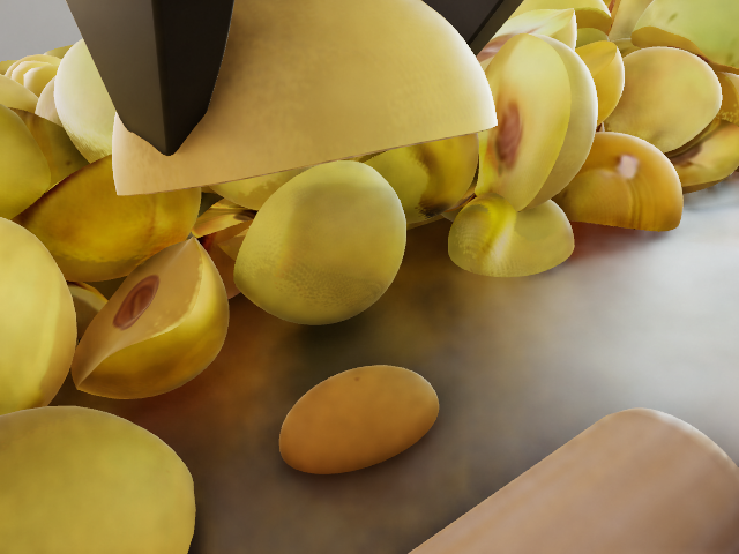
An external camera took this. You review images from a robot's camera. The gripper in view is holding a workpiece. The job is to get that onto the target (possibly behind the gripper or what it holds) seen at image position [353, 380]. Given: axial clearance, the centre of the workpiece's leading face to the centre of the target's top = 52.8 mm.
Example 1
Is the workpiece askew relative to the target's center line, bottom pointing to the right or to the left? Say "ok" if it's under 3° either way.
ok
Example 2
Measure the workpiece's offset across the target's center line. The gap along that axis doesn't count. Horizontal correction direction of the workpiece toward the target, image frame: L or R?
L
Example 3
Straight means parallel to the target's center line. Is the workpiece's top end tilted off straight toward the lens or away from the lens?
Away from the lens, 5 degrees.
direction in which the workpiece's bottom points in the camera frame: [0.18, 0.93, 0.32]
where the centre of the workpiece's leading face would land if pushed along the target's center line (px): [362, 379]
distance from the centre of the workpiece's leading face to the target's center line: 2 mm
